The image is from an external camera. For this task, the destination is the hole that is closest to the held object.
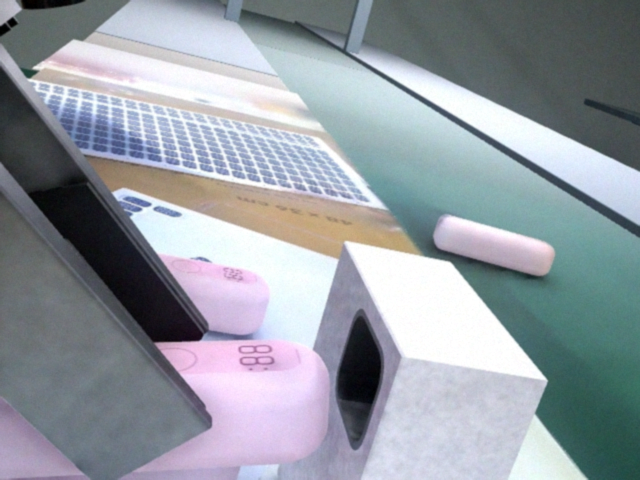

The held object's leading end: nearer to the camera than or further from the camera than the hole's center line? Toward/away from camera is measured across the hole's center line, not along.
Further
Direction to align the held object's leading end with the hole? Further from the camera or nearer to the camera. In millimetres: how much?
4.4 mm nearer
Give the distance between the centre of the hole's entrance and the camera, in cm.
19.5 cm
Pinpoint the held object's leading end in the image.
(327, 397)
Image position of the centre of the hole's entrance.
(357, 376)
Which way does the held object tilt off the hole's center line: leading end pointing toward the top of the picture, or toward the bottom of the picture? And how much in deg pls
11° up
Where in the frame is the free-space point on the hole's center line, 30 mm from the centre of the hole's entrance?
(242, 358)
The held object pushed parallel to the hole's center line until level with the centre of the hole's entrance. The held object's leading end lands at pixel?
(348, 400)
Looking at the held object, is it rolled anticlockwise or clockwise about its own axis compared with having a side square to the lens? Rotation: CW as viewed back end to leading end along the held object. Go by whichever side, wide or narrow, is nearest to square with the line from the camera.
Clockwise
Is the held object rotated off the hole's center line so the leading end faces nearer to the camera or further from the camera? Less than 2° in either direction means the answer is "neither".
Nearer
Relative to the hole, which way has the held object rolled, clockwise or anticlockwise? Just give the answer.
Anticlockwise
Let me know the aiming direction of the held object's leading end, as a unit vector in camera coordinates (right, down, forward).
[0.99, -0.01, 0.16]
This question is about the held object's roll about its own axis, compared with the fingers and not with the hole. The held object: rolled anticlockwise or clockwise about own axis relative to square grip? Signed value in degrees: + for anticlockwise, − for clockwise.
7
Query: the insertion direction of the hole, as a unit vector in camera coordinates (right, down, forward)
[0.95, 0.19, 0.23]
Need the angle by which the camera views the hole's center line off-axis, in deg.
72
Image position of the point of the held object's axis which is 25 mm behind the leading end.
(229, 401)
